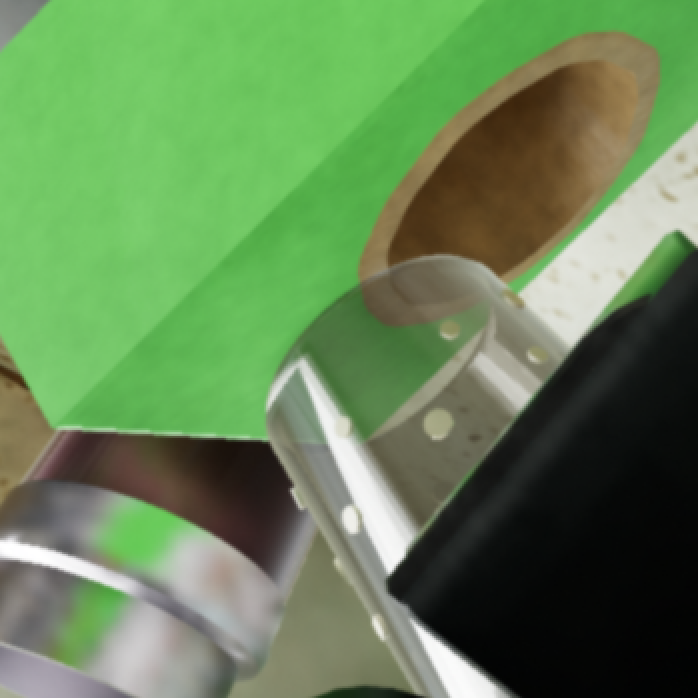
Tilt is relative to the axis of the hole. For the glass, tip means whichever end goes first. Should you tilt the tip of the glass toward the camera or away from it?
toward
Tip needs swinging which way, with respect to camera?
Toward the camera.
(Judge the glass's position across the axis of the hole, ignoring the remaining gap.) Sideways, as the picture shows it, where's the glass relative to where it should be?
Too far left
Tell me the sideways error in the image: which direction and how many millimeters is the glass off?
Left, 33.0 mm
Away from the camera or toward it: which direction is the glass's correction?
Toward the camera.
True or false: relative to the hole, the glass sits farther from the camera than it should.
True
